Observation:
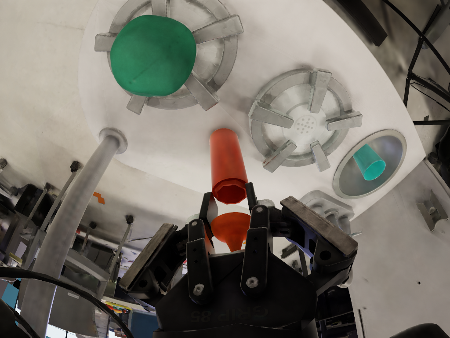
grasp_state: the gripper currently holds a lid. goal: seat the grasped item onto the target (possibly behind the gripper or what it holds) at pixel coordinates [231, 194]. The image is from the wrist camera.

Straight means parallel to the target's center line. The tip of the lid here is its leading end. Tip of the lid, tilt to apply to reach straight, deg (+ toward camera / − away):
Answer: 3°

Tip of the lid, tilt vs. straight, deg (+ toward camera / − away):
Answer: -3°
